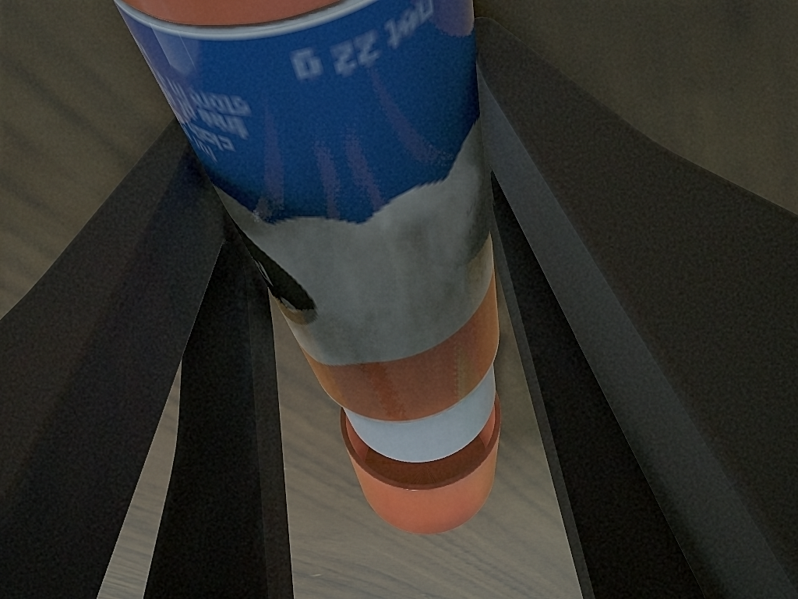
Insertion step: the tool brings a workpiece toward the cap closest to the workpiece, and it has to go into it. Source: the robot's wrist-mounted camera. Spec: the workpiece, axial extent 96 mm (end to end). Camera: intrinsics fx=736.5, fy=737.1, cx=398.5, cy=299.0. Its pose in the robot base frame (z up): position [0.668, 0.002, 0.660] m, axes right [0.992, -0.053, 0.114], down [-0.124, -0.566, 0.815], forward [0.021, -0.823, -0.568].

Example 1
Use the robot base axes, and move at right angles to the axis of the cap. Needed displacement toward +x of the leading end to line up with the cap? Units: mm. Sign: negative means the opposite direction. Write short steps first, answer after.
Move to the right ≈ -0.4 mm, along [1.00, 0.02, 0.02]
Move away from the viewer ≈ -0.2 mm, along [0.02, 0.00, -1.00]
x: -0.4 × 1.0 + -0.2 × 0.02 = -0.4 mm
So: -0.4
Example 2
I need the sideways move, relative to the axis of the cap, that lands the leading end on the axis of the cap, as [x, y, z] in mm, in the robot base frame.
[-0.4, 0.0, 0.2]
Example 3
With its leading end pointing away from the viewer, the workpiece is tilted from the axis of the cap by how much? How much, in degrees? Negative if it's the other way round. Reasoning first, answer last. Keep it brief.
If it were straight, the workpiece would be seen about 28° from end-on
It's seen about 27° from end-on
Its back end leans 28 - 27 = 1° toward the viewer, so its leading end points away from the viewer
So: +1
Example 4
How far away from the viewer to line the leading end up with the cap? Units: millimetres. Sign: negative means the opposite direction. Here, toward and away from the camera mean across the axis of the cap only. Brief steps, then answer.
Leading end at (419, 390), cap at (419, 412)
Gap along the axis ≈ 7.5 mm
Pushed straight in, it lands at (421, 411)
Its miss has a component of 1.0 px away from the viewer
Scale that way ≈ 5.38 px/mm
Offset = 1.0 / 5.38 = 0.2 mm
So: -0.2
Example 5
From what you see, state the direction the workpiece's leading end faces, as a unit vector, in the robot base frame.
[0.10, -0.99, -0.01]
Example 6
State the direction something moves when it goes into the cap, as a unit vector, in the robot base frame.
[0.02, -1.00, 0.00]
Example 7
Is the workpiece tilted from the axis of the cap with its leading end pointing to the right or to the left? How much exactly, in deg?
right, 4 deg
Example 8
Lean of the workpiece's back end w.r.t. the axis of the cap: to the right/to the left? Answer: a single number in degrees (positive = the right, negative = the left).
-4
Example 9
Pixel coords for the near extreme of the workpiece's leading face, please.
(428, 461)
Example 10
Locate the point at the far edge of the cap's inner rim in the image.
(412, 348)
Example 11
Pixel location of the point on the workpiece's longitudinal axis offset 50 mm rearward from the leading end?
(357, 180)
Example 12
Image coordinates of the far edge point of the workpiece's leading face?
(411, 326)
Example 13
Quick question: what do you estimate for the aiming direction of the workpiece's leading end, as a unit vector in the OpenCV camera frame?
[0.15, 0.54, 0.83]
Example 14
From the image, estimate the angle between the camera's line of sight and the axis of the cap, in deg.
26 deg
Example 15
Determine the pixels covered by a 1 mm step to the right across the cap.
5.9
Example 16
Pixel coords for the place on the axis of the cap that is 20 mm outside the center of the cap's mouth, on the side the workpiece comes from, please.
(412, 352)
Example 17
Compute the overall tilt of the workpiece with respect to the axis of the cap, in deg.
5 deg
